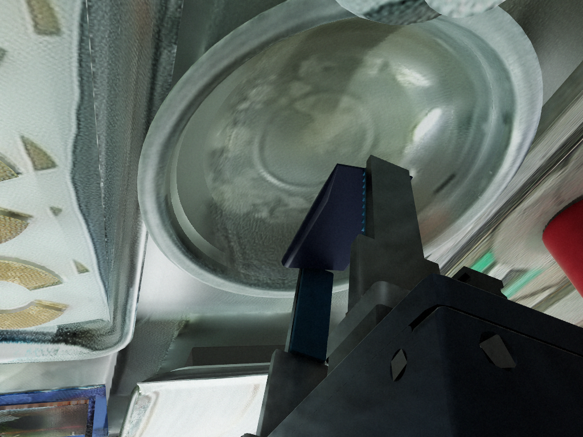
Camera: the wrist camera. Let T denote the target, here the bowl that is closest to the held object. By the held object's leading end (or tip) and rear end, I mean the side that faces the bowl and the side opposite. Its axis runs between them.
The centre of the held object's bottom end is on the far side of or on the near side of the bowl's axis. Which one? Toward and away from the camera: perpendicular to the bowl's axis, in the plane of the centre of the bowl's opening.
Near side
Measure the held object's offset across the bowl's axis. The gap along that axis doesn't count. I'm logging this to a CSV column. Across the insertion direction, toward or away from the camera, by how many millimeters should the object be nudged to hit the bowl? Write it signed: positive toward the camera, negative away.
-16
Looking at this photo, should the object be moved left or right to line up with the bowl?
It should be moved right.
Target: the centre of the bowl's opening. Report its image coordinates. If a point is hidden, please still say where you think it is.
(347, 191)
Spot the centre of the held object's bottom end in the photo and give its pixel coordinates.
(337, 222)
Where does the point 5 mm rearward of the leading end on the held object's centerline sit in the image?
(340, 230)
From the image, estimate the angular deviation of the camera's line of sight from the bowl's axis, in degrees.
49°
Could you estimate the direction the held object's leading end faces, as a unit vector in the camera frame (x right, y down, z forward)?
[-0.19, -0.75, 0.64]
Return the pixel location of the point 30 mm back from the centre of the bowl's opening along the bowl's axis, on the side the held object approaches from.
(365, 234)
